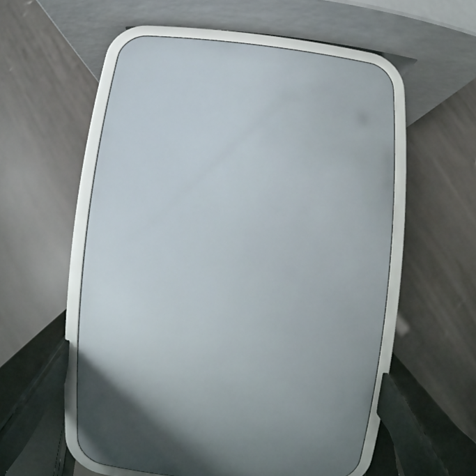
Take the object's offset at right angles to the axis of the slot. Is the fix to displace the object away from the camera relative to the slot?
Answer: Yes

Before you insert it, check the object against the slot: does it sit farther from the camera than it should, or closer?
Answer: Closer

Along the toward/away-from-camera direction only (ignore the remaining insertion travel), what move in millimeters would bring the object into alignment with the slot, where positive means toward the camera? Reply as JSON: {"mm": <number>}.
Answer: {"mm": -2.6}

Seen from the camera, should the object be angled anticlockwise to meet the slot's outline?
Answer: Yes

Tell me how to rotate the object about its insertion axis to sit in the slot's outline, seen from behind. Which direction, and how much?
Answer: Counterclockwise, 2 degrees

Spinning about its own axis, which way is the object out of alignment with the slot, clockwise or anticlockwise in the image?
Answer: It's out clockwise.

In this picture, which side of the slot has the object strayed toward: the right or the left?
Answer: It has strayed toward the left.

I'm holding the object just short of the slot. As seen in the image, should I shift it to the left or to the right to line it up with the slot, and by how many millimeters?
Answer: To the right, 3.4 mm

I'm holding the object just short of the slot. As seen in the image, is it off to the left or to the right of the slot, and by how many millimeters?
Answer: To the left, 3.4 mm
